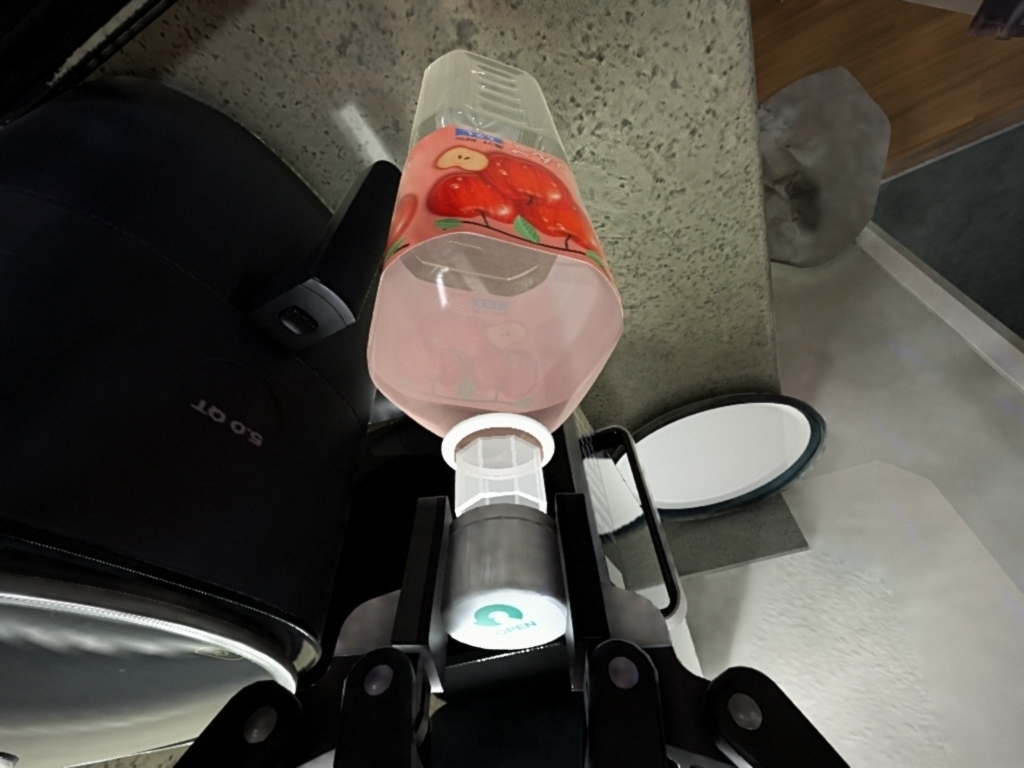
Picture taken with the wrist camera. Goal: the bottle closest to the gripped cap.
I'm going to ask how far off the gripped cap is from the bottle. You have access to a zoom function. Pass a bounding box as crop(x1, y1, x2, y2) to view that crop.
crop(370, 470, 590, 690)
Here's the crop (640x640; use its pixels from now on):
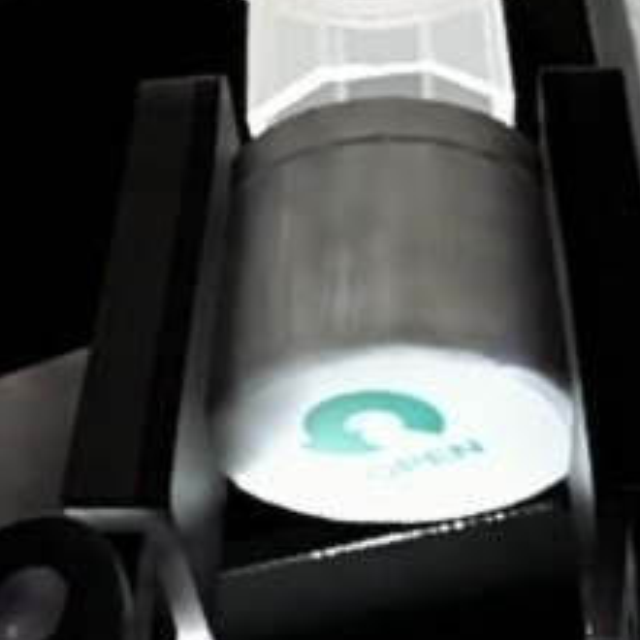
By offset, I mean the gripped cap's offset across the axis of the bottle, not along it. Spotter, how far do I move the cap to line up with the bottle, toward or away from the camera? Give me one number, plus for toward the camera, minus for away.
+3.8 mm
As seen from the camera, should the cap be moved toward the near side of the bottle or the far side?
near
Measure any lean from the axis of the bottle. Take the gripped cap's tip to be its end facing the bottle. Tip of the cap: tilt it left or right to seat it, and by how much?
Left by 3°
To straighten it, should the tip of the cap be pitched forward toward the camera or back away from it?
The tip should be pitched forward toward the camera.
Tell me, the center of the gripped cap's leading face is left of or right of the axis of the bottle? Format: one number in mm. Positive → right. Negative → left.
0.3
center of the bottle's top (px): (383, 132)
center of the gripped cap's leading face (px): (391, 205)
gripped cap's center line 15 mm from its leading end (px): (391, 368)
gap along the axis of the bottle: 5.2 mm
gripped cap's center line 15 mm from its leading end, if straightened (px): (403, 380)
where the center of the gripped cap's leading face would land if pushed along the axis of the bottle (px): (388, 151)
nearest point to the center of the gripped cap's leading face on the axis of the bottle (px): (387, 187)
